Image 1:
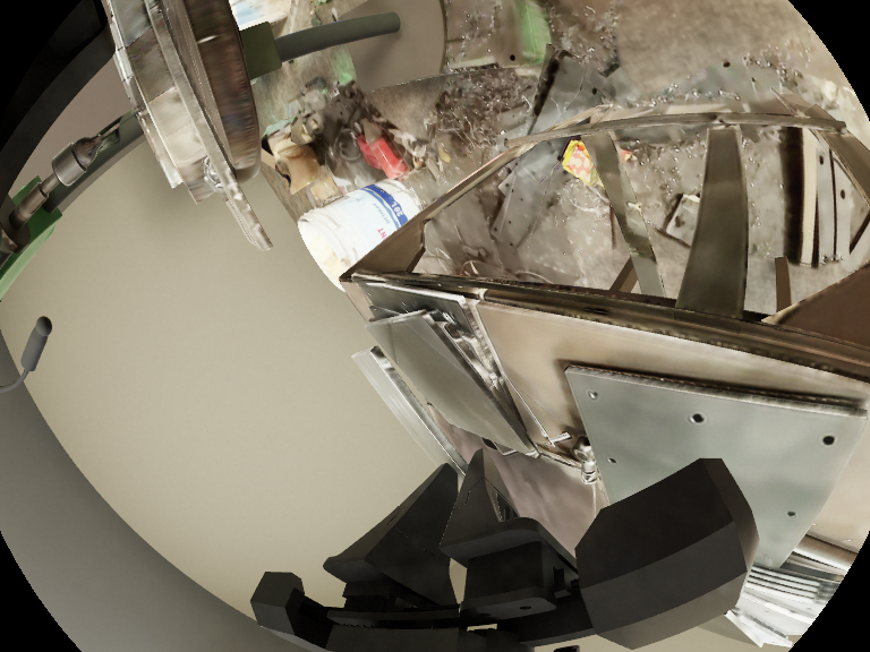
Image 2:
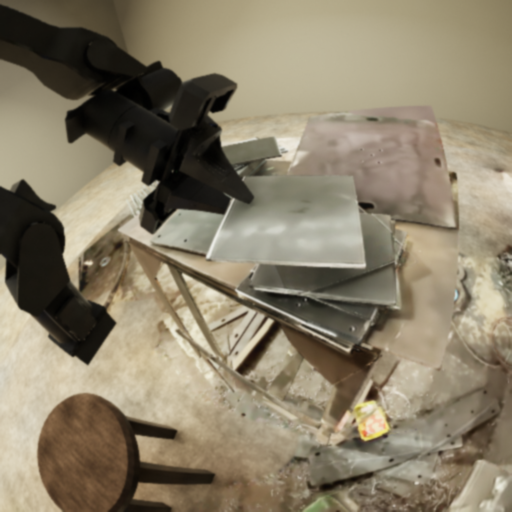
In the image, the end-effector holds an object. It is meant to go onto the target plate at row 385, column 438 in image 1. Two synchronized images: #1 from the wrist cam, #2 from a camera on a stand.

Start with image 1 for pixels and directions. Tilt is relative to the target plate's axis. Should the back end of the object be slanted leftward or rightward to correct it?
It should be slanted rightward.
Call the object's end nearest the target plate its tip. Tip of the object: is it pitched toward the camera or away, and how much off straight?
Toward, 2°
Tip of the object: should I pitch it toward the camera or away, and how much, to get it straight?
Away, 2°
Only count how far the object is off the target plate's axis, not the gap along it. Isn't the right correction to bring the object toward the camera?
No
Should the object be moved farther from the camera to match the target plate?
Yes
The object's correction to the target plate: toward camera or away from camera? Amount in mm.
Away from camera, 32.4 mm.
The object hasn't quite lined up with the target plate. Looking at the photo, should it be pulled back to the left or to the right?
It should be pulled back to the left.
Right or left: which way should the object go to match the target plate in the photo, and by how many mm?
Left, 14.2 mm
